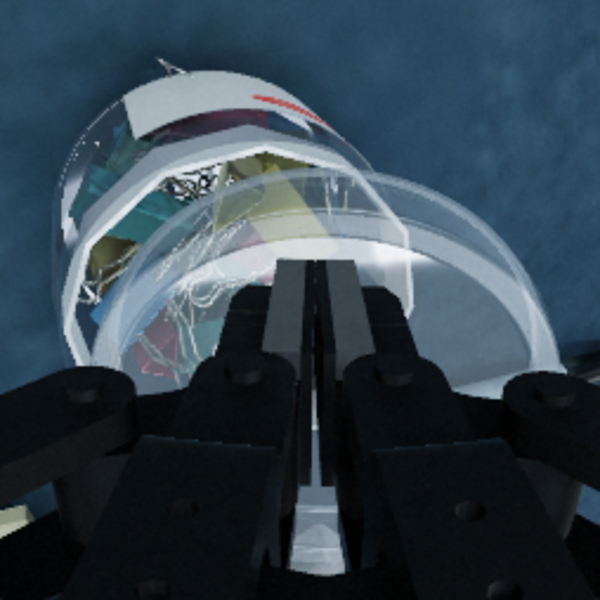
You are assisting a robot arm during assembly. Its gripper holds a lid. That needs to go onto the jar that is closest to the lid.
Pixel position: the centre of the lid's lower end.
(325, 370)
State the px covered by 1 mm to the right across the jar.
3.9
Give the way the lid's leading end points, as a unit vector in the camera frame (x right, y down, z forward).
[-0.01, -0.36, 0.93]
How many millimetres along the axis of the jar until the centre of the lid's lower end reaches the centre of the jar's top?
23.6 mm
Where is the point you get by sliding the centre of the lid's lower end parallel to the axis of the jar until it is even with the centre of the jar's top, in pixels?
(293, 316)
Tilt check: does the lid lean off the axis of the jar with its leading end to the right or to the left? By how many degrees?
19 deg right
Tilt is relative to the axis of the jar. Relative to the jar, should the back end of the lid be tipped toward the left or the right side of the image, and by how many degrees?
Toward the right side, 19 degrees
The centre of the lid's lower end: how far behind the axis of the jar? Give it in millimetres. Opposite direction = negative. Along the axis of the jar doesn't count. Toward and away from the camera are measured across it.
5.4
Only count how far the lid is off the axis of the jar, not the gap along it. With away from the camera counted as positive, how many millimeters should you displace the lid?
-5.4 mm
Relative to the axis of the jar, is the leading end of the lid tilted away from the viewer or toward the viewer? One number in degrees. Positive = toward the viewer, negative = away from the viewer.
-8
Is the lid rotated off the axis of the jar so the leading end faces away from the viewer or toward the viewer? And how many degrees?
8 deg away
